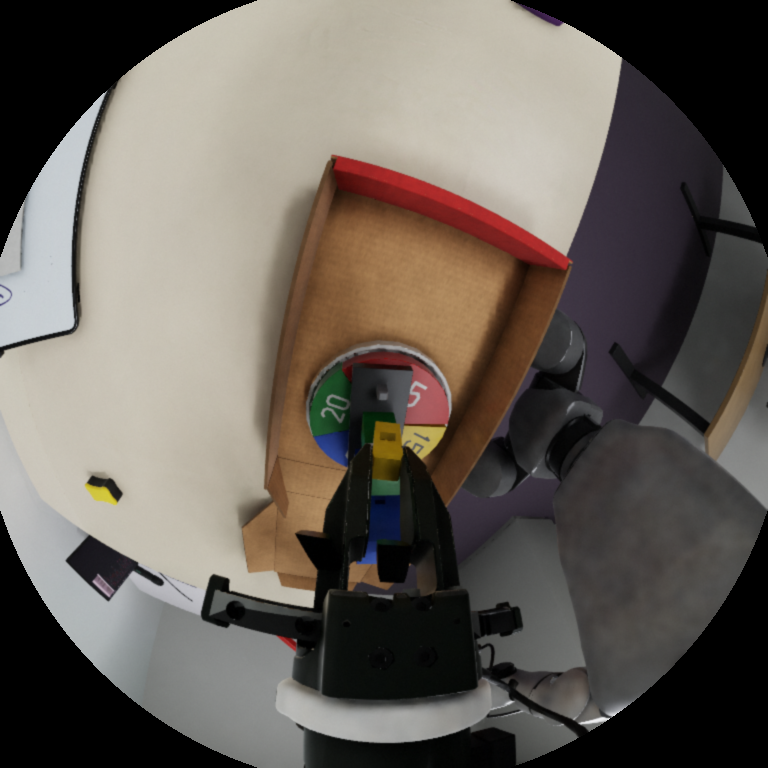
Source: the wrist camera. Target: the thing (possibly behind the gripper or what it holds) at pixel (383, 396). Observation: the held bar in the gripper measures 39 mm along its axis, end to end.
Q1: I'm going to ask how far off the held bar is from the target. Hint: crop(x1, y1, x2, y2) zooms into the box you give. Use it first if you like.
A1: crop(330, 360, 460, 490)
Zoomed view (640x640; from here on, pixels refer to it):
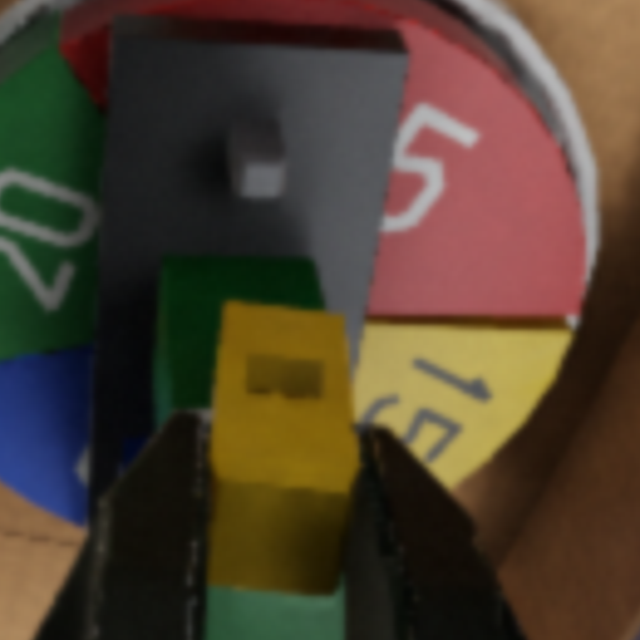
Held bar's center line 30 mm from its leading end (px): [276, 491]
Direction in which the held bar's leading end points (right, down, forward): [0.01, -0.26, 0.96]
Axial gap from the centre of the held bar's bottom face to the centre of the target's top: 24.2 mm
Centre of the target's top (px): [261, 181]
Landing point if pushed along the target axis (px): [257, 250]
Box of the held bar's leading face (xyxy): [211, 299, 345, 419]
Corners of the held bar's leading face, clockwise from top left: [224, 299], [345, 313], [328, 419], [211, 406]
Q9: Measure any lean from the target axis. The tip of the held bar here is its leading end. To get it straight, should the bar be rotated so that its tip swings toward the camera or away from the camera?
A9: Toward the camera
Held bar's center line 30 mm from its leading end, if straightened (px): [309, 540]
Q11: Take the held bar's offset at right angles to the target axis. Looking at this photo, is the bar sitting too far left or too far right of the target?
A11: It's sitting too far left.
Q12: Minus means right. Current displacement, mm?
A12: 2.1 mm
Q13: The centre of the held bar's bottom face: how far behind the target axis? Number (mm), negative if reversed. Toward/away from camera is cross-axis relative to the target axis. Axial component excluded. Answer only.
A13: 10.2
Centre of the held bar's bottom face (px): [277, 360]
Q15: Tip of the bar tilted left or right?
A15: Right
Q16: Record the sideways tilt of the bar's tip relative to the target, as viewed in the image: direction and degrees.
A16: Right, 4°
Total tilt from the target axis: 14°
